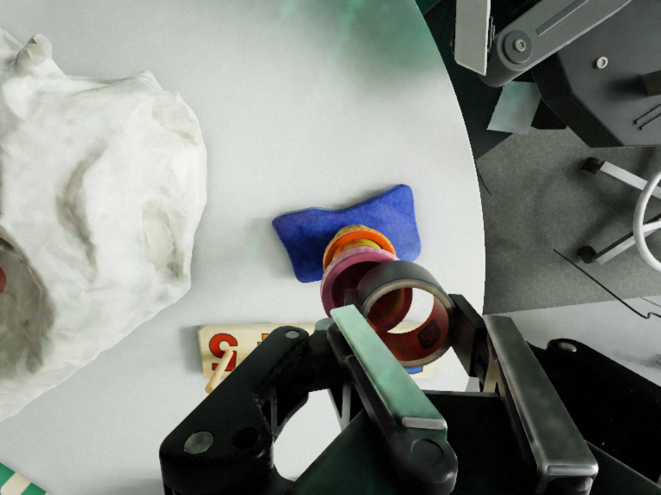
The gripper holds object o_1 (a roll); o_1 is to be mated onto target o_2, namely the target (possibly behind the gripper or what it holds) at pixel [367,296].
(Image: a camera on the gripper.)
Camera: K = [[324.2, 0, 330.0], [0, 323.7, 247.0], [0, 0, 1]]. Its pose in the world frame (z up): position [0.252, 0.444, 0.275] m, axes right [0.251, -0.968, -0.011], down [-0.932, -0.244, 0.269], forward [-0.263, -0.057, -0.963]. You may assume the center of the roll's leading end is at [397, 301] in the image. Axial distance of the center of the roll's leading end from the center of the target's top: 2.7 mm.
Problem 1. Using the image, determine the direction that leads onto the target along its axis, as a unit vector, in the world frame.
[0.00, 0.00, -1.00]
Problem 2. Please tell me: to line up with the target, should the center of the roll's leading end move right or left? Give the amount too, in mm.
Left, 15 mm
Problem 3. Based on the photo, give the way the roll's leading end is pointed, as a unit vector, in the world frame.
[0.00, -0.02, -1.00]
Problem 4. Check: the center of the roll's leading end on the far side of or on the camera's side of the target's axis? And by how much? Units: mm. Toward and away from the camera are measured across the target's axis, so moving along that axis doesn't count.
Far side, 7 mm
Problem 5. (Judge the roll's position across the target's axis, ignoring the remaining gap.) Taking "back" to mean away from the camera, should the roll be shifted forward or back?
forward
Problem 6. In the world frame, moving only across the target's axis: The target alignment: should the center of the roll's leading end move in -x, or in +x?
-x
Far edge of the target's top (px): [380, 335]
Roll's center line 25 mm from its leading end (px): [406, 324]
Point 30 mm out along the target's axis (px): [373, 324]
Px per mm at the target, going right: 1.9
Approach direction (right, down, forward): [0.01, -0.27, 0.96]
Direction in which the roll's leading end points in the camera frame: [0.03, -0.26, 0.96]
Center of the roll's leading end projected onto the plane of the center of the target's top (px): [396, 299]
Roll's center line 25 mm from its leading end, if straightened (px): [408, 324]
